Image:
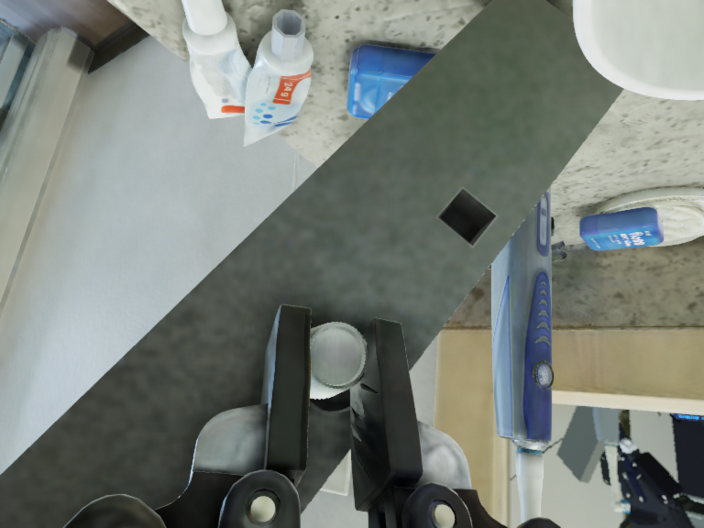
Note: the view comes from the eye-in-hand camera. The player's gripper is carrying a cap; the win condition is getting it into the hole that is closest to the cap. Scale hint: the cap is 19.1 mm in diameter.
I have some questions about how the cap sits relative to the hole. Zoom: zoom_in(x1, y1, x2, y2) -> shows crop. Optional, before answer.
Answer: zoom_in(220, 290, 390, 460)
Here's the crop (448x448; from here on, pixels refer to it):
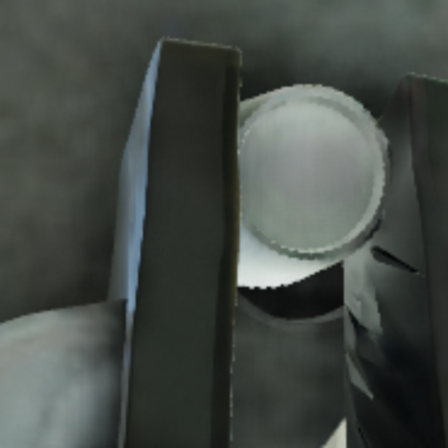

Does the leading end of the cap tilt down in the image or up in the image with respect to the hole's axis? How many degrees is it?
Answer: 0°

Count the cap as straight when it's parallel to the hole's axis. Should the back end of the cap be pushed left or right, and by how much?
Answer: Left, 7°

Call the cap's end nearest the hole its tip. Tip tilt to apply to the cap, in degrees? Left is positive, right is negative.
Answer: -7°

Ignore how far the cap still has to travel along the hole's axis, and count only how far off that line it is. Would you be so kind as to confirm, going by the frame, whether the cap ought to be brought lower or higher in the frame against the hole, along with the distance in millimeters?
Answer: Lower, 3 mm

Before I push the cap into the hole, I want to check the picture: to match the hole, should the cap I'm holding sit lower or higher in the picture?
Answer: lower
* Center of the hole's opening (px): (310, 222)
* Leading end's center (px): (263, 191)
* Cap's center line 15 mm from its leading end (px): (298, 180)
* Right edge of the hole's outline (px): (405, 223)
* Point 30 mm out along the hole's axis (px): (357, 203)
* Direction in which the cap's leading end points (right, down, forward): [-0.28, 0.27, 0.92]

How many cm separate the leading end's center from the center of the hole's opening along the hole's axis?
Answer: Hard to tell when looking along the axis: about 0 to 0.6 cm. A side view would help.
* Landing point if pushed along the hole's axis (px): (262, 192)
